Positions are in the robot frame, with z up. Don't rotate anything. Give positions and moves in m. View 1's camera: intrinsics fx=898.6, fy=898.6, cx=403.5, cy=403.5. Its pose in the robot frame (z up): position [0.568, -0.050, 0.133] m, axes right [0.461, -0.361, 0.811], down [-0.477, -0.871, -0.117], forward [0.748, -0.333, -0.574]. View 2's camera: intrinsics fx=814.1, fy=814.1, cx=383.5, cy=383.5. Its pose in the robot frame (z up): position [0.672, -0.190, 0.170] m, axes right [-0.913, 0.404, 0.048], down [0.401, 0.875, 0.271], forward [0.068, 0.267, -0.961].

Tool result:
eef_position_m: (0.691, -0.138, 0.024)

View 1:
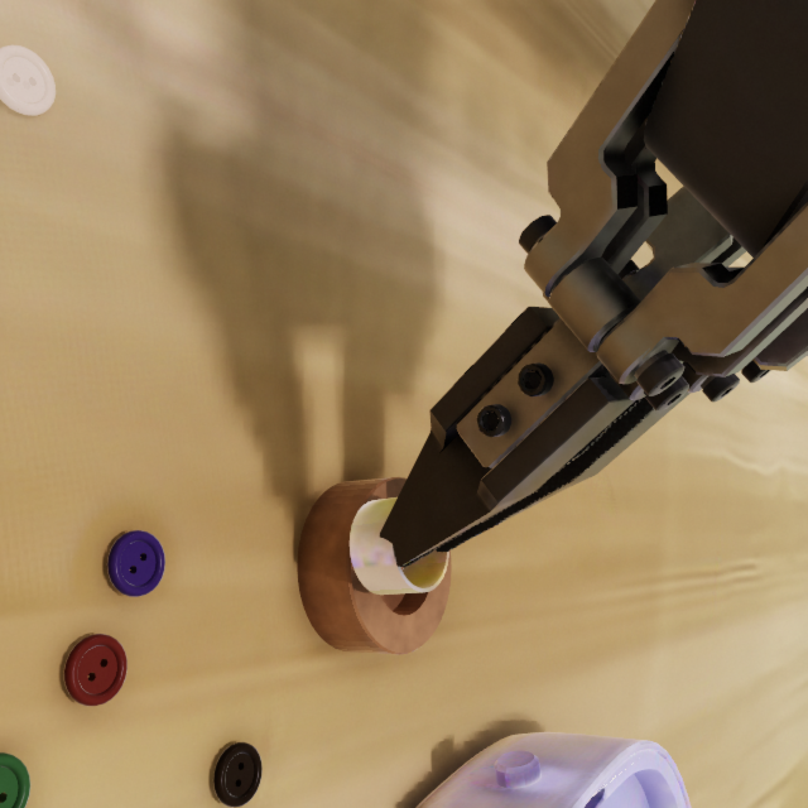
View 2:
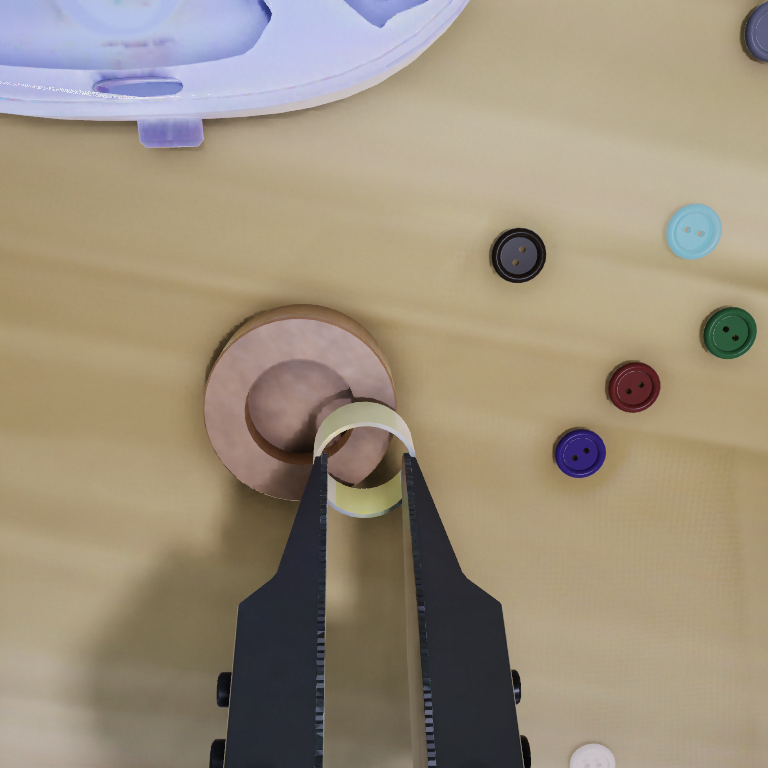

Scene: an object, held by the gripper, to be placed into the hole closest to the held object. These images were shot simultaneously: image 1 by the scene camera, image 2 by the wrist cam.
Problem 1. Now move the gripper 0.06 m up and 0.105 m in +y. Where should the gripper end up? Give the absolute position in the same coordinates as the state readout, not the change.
(0.691, -0.033, 0.084)
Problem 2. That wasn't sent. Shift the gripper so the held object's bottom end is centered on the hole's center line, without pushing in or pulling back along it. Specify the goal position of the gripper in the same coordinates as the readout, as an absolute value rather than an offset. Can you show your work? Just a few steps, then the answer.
Now at (0.691, -0.138, 0.024)
Move by (0.009, -0.011, 0.000)
x: 0.691 + 0.009 = 0.700
y: -0.138 - 0.011 = -0.149
z: 0.024 + 0.000 = 0.024
Final answer: (0.700, -0.149, 0.024)
